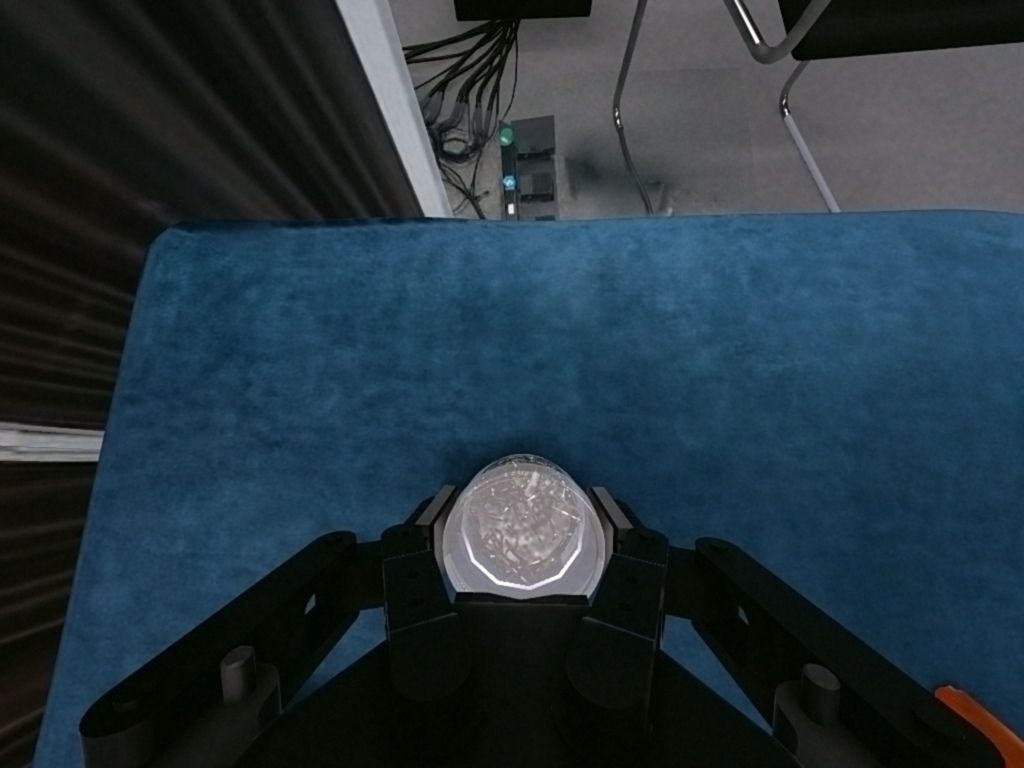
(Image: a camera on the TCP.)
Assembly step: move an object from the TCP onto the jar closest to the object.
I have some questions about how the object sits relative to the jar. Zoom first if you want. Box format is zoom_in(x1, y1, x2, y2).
zoom_in(400, 400, 660, 660)
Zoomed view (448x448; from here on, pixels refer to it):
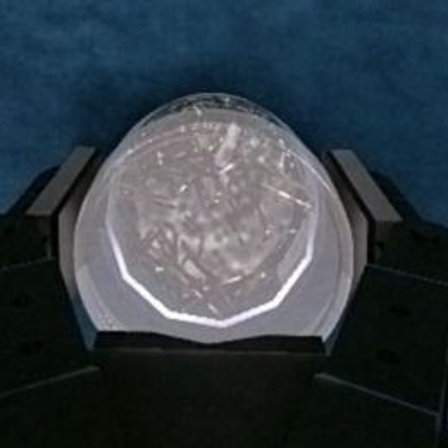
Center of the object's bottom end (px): (212, 237)
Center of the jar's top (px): (211, 210)
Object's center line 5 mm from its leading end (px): (212, 249)
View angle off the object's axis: 28°
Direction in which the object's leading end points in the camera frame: [0.05, -0.08, 1.00]
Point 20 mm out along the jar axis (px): (211, 231)
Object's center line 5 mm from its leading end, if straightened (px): (212, 243)
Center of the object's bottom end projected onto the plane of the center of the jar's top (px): (212, 224)
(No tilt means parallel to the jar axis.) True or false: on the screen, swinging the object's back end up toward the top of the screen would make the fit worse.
False
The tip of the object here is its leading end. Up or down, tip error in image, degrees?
Up 15°
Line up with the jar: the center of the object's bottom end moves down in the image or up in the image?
Up
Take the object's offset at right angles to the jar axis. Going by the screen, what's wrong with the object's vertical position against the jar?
It's low
